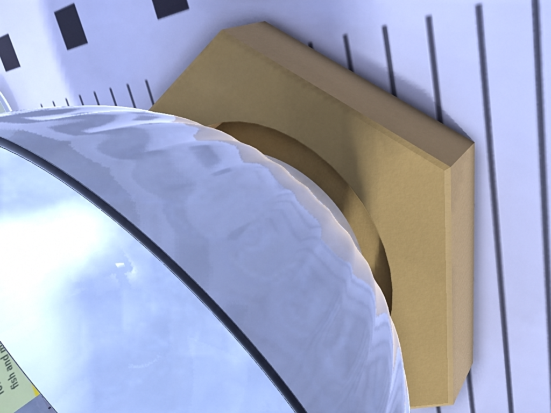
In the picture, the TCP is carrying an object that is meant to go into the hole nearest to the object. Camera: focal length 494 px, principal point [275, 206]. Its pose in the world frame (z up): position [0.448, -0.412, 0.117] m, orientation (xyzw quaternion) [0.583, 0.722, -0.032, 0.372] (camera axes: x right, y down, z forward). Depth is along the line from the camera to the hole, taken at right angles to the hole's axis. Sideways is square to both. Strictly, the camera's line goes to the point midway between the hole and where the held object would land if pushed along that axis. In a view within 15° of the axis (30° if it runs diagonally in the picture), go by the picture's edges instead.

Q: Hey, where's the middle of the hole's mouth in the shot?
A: [260, 258]

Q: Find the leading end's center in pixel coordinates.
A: [273, 242]

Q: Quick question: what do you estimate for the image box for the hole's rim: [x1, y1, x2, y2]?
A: [161, 122, 392, 375]

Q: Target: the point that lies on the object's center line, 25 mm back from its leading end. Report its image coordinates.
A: [212, 301]

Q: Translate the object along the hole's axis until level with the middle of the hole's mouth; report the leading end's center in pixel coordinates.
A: [286, 232]

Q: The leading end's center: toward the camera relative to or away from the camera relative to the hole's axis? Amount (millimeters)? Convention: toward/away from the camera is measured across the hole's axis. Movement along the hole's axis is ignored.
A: 15.2 mm toward

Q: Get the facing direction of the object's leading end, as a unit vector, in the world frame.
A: [-0.15, 0.00, -0.99]

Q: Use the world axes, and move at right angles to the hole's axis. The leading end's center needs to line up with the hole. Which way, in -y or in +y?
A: -y

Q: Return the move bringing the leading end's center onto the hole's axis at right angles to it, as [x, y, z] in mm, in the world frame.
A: [12.6, -8.5, 0.0]

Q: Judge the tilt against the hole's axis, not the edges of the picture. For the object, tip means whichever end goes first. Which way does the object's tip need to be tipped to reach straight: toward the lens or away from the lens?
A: Away from the lens, by 6°.

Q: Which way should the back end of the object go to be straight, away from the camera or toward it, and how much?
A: Toward the camera, 6 degrees.

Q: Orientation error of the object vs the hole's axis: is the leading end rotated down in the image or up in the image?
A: up

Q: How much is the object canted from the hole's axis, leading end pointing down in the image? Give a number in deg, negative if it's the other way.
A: -5

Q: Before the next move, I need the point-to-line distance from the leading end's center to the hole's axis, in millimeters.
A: 15.2
